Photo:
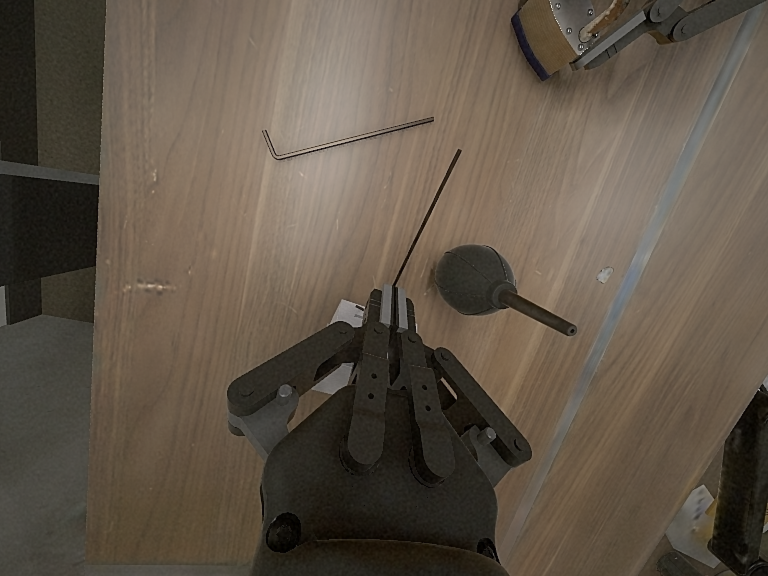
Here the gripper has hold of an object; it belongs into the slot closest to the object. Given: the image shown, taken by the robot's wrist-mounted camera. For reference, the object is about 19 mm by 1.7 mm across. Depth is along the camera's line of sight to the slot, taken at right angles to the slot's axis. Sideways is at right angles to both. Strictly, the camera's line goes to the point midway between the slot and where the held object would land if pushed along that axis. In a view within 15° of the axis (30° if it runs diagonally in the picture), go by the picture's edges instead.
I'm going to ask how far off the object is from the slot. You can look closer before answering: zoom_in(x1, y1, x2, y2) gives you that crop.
zoom_in(300, 240, 420, 360)
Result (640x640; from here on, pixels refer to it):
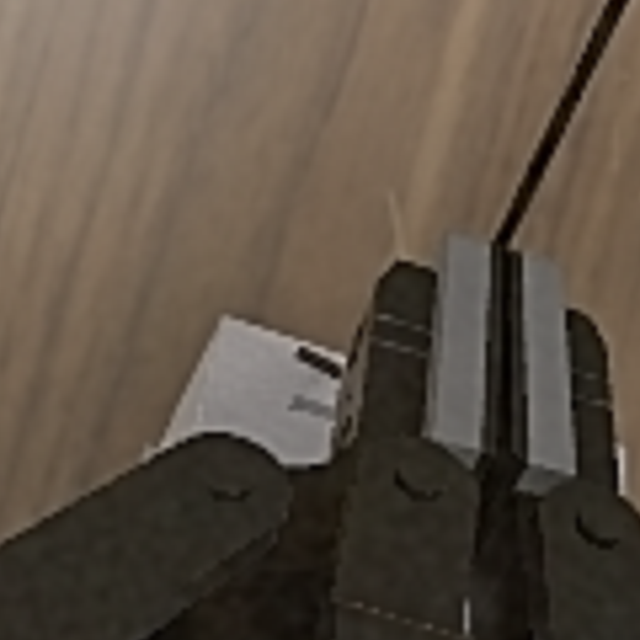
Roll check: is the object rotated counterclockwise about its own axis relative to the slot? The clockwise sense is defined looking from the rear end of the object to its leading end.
no
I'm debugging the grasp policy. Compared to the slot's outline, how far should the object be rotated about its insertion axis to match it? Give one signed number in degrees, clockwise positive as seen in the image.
-15°
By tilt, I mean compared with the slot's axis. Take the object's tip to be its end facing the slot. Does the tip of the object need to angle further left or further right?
Further left
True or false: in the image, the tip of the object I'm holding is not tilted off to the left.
True
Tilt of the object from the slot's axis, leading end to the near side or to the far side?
near side
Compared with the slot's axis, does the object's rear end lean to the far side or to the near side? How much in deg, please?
4° to the far side
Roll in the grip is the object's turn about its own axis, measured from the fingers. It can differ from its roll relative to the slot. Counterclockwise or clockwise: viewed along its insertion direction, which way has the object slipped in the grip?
It has slipped clockwise in the grip.
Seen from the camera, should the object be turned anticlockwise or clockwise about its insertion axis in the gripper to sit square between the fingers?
Anticlockwise
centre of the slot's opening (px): (359, 422)
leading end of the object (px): (356, 389)
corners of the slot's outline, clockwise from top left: (292, 394), (426, 437), (424, 450), (290, 408)
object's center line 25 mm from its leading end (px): (415, 256)
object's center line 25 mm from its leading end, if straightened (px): (427, 274)
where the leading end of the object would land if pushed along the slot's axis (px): (341, 414)
